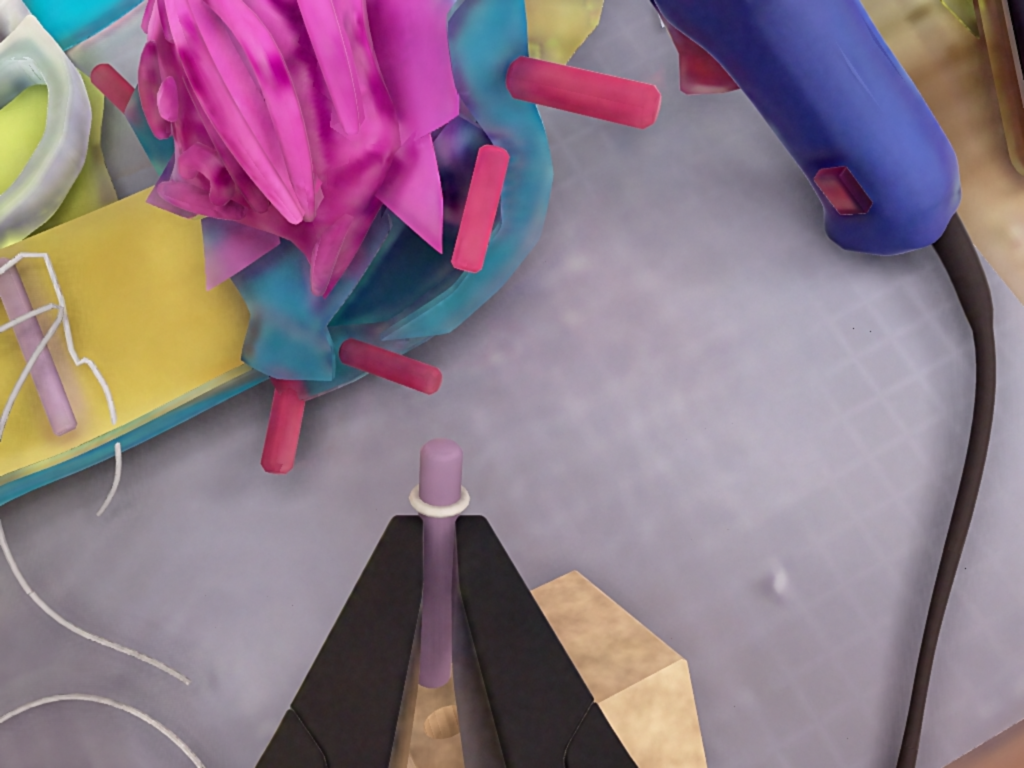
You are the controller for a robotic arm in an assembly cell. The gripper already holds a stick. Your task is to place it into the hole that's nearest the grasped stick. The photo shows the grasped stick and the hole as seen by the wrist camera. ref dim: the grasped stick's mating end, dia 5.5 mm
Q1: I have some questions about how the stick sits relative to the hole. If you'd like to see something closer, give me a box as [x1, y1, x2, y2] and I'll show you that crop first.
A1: [280, 458, 590, 768]
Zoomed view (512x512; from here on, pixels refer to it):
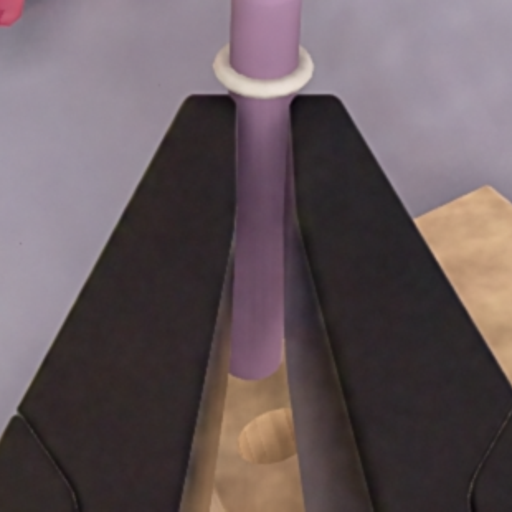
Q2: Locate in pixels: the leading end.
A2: [251, 363]
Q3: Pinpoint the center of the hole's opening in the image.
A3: [275, 435]
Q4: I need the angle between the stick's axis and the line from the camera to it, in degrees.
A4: 45 degrees
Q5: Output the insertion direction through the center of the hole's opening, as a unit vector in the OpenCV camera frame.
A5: [0.22, 0.92, 0.32]
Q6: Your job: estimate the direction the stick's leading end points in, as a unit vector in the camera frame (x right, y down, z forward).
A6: [-0.07, 0.89, 0.44]
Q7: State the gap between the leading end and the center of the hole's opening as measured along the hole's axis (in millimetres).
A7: 8 mm
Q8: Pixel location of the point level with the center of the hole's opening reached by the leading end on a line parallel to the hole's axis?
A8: [273, 438]
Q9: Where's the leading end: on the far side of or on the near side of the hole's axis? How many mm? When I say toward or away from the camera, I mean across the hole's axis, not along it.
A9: 0 mm
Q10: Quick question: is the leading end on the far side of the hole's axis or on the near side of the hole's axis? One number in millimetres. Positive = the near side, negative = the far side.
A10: 0
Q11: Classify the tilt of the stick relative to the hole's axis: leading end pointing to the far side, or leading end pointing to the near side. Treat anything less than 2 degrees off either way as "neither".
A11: Far side
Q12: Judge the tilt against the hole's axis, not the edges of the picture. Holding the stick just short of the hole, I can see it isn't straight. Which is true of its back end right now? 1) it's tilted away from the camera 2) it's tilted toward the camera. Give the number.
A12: 2
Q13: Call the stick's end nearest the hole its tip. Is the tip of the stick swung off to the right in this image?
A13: No.
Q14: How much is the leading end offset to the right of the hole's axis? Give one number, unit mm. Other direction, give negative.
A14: 0
